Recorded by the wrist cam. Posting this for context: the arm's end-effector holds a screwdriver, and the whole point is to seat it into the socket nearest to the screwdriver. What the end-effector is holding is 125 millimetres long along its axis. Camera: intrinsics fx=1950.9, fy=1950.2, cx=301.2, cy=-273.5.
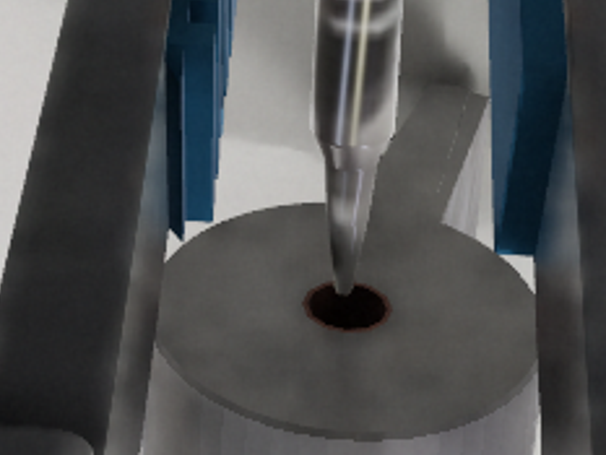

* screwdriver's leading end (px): (343, 290)
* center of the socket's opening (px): (347, 306)
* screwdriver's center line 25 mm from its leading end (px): (356, 54)
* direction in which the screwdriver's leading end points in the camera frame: [-0.04, 0.96, 0.28]
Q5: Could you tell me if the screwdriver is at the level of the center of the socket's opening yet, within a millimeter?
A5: yes
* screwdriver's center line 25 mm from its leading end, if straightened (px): (361, 57)
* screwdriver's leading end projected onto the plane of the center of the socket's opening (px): (343, 295)
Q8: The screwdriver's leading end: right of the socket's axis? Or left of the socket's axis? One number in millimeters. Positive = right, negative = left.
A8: 0
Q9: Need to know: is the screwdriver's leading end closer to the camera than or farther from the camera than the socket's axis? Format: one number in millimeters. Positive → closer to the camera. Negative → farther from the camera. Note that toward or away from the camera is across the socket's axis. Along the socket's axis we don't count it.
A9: -2
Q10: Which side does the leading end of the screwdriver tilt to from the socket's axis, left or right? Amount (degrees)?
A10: right, 1°
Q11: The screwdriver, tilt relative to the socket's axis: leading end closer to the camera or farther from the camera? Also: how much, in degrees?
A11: closer, 1°
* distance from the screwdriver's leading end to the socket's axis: 2 mm
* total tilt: 2°
